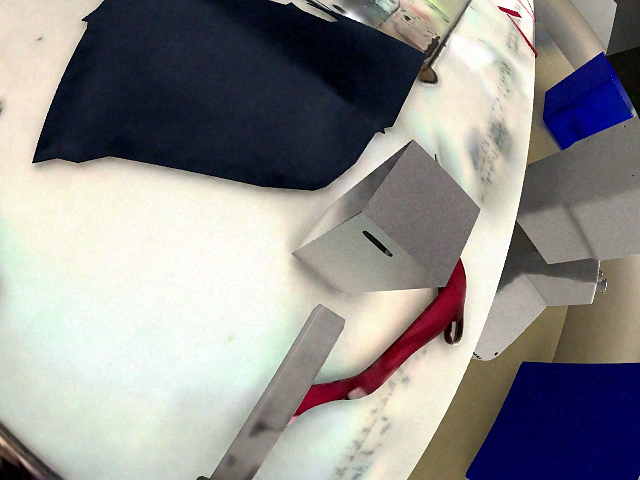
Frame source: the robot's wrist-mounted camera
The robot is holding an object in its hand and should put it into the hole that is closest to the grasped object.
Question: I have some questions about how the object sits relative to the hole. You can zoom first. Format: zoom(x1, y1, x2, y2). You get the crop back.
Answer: zoom(210, 180, 440, 410)
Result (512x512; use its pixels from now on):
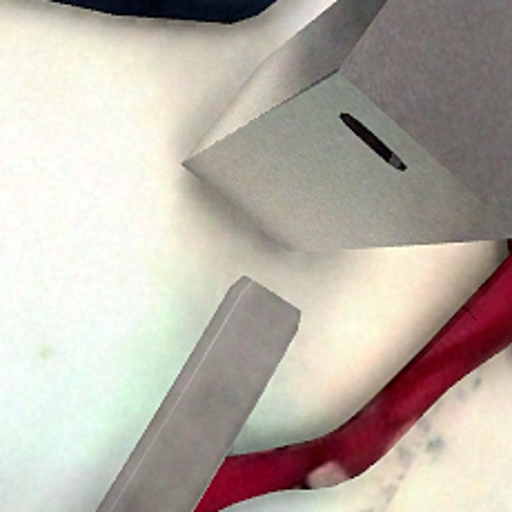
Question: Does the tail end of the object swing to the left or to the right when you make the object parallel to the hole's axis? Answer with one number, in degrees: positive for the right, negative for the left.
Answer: -5.3
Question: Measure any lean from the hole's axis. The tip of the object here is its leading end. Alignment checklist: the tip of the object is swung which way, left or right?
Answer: left
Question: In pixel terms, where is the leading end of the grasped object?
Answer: [273, 294]
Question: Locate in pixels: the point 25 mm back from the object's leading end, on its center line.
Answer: [179, 454]
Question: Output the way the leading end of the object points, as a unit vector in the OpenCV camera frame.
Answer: [0.49, -0.79, 0.36]
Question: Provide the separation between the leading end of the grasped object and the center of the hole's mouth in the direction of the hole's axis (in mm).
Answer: 26.7 mm
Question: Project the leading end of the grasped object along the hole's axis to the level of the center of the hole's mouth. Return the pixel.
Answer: [373, 145]
